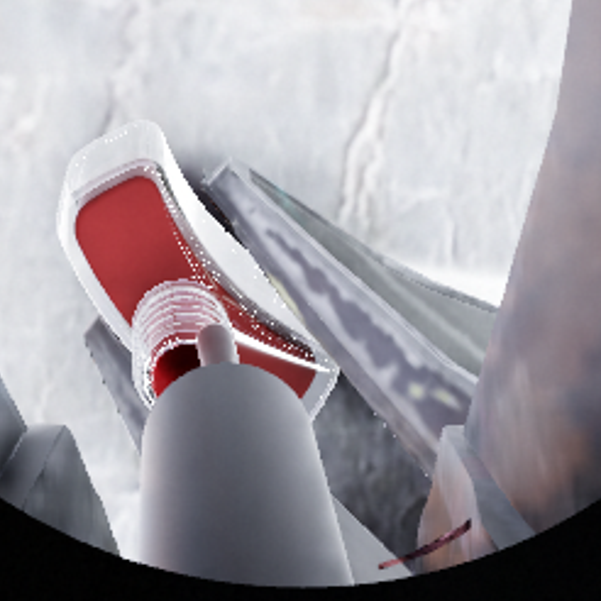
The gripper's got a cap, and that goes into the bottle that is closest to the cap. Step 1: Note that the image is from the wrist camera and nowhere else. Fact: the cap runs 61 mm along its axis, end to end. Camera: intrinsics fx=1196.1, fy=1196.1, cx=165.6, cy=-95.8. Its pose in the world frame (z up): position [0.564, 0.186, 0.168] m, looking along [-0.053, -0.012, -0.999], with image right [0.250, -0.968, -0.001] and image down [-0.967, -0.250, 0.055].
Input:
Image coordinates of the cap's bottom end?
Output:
(214, 336)
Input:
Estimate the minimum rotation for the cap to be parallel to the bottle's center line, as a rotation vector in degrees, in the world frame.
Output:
[0, -2, 0]
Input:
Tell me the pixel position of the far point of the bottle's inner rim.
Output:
(188, 411)
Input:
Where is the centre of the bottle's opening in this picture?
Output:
(186, 378)
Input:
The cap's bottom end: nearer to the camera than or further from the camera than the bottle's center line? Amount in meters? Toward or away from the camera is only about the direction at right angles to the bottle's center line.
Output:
nearer, 0.0049 m
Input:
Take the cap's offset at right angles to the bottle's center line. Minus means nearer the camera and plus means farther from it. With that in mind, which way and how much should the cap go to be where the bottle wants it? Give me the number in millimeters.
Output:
+4.9 mm
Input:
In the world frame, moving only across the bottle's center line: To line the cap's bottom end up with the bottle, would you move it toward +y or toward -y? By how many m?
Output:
+y, 0.0016 m
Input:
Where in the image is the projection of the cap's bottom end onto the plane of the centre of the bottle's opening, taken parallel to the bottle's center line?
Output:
(213, 332)
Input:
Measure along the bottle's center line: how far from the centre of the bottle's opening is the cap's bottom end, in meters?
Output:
0.0012 m
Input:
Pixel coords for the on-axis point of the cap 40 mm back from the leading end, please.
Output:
(236, 542)
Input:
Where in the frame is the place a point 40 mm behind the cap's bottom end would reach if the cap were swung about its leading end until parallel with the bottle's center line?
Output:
(235, 558)
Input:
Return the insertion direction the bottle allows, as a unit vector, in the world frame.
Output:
[0.00, 0.00, -1.00]
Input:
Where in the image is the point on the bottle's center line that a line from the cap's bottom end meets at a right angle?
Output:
(186, 383)
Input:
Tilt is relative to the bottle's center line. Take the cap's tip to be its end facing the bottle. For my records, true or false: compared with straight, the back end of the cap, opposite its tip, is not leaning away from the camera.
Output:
True
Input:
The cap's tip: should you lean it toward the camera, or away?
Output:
toward
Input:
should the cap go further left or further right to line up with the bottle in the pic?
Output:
further left
